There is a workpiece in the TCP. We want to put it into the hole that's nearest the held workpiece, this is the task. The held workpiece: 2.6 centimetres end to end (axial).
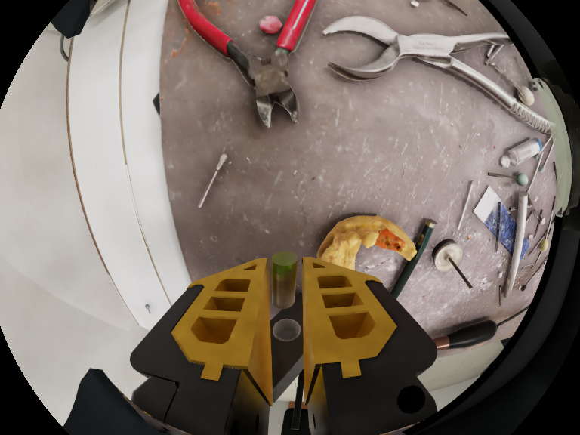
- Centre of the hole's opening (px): (286, 329)
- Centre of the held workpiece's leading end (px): (283, 300)
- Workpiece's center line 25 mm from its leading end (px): (284, 260)
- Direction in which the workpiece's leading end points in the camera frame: [-0.04, 0.92, 0.39]
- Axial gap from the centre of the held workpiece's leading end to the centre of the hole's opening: 31.4 mm
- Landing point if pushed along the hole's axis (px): (282, 335)
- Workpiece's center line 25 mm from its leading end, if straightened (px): (284, 261)
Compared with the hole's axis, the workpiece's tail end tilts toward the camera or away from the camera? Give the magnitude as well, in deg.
Away, 1°
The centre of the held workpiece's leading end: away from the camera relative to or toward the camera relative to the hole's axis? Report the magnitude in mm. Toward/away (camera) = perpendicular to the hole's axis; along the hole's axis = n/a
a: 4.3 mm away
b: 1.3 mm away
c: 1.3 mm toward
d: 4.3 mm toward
d
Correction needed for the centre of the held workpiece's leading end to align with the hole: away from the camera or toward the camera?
Away
